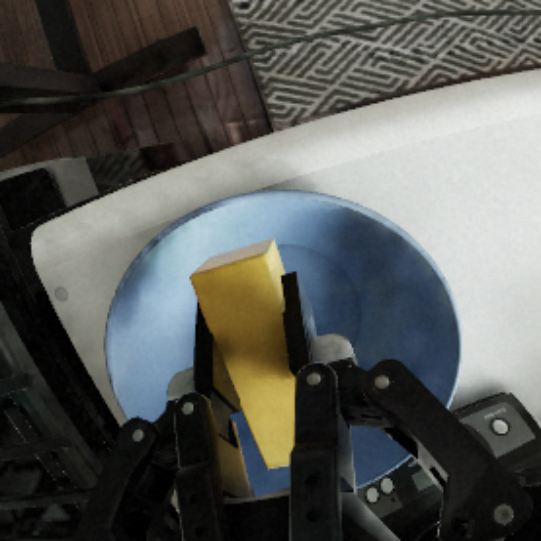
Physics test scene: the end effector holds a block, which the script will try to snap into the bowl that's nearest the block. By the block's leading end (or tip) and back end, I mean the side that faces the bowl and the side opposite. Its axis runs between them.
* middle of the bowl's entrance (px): (284, 380)
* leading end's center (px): (273, 343)
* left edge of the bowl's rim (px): (111, 373)
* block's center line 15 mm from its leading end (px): (269, 359)
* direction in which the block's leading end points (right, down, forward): [0.05, -0.30, 0.95]
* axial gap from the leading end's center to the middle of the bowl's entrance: 12 mm
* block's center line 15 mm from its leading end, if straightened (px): (272, 362)
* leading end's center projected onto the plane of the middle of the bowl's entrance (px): (273, 329)
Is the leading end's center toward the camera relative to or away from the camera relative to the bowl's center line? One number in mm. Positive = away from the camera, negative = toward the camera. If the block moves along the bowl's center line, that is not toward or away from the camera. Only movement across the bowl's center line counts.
-26
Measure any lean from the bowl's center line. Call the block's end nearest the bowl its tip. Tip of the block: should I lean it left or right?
Left.
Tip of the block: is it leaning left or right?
Right.
